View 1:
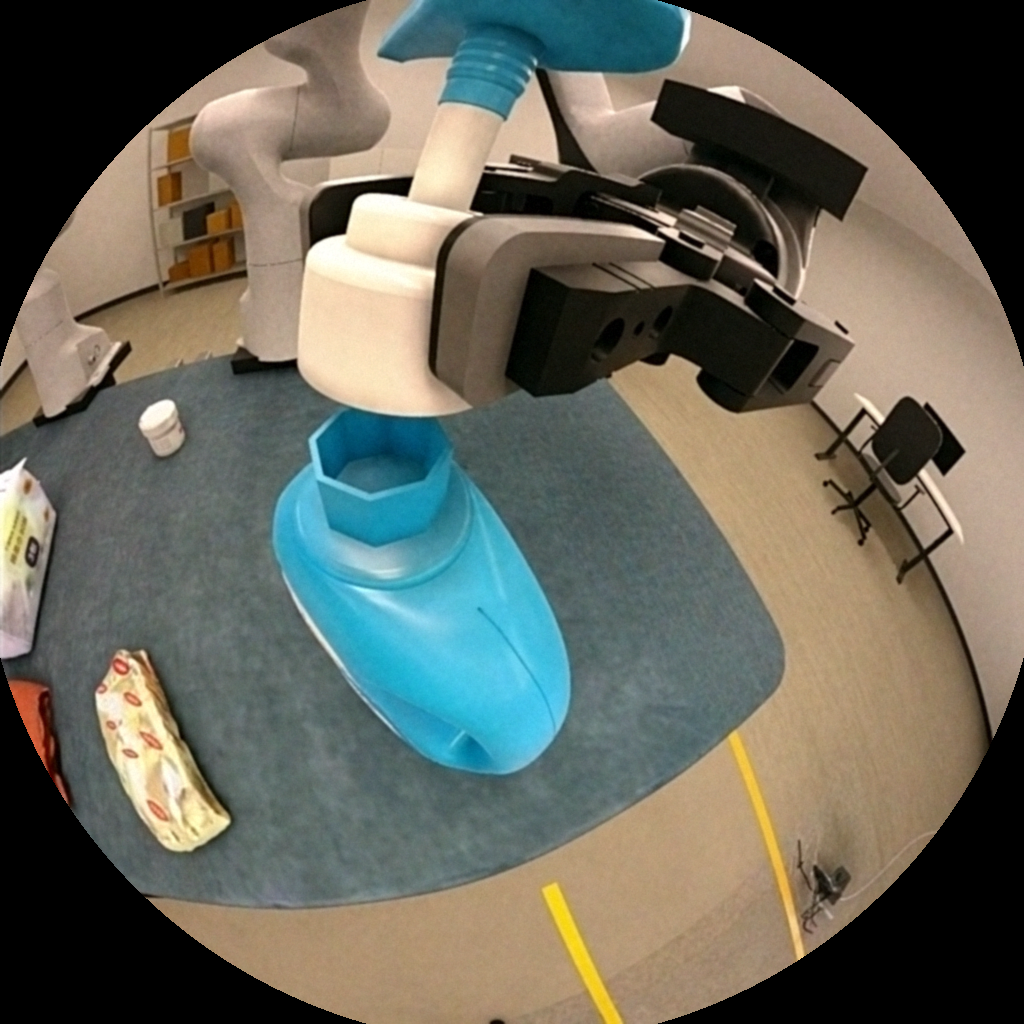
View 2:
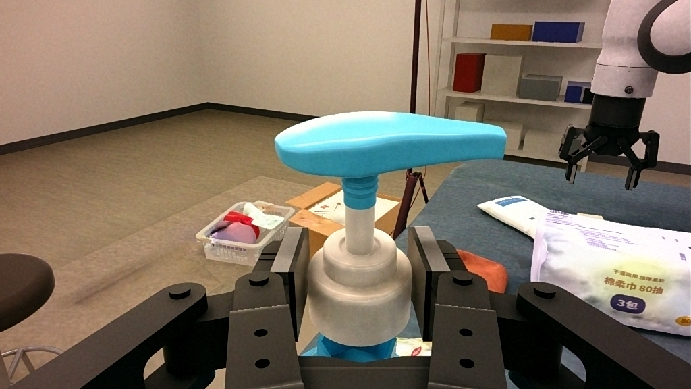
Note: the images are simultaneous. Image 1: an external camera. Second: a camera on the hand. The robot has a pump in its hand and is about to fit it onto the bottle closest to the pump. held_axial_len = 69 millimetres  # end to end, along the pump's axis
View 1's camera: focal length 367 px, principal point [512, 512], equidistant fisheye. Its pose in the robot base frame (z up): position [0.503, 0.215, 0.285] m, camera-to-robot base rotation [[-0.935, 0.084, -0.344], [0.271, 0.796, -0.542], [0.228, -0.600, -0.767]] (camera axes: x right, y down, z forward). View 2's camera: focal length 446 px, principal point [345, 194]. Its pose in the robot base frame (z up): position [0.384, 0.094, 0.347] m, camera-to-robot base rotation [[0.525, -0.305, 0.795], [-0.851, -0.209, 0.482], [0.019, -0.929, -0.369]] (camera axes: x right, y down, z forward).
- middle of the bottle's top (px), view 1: [379, 442]
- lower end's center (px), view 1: [399, 357]
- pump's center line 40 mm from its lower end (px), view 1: [465, 129]
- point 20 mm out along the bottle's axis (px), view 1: [378, 353]
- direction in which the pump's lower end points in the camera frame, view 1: [-0.33, 0.64, 0.70]
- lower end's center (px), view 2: [359, 307]
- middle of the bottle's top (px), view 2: [357, 340]
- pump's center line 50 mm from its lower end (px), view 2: [359, 181]
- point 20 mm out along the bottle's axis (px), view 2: [358, 295]
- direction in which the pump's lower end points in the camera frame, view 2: [0.01, 0.87, 0.48]
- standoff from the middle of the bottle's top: 17.8 mm
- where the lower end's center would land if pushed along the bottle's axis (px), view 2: [358, 347]
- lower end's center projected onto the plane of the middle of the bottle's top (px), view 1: [396, 433]
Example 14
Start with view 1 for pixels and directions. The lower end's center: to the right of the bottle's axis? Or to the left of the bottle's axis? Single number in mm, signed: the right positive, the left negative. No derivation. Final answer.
3.5
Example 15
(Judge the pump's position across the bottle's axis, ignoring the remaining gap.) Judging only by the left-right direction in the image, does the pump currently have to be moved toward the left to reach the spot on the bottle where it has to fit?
Yes
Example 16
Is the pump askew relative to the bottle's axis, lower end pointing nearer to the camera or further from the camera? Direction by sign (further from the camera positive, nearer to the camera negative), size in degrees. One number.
-3
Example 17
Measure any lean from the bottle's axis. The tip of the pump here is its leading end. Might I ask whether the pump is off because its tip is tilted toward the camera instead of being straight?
Yes
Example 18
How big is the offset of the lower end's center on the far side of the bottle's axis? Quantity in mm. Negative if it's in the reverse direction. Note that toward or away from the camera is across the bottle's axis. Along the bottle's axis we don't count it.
2.5
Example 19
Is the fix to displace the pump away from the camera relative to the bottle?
No
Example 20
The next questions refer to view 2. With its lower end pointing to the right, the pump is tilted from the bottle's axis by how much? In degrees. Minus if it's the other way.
1
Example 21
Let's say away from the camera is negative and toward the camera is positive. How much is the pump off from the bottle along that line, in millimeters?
+4.3 mm
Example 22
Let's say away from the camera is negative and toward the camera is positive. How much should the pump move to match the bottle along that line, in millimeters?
-4.3 mm
